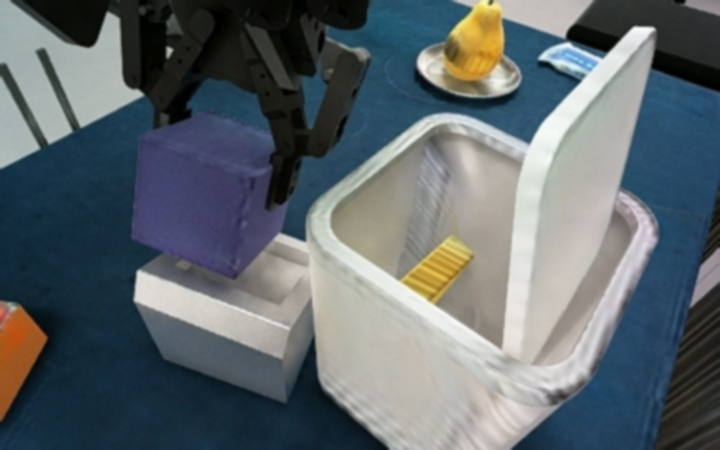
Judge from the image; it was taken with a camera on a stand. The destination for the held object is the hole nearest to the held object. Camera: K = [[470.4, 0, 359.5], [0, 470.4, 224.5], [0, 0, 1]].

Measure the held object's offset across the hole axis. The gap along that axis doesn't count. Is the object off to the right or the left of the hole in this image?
The left

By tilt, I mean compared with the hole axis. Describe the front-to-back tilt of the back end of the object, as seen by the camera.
Leaning toward the camera

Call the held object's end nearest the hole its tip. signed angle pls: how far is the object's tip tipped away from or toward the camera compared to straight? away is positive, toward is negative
+4°

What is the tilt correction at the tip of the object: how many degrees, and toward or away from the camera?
4° toward the camera

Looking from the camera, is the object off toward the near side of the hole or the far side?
Far side

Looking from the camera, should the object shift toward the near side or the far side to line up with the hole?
Near side
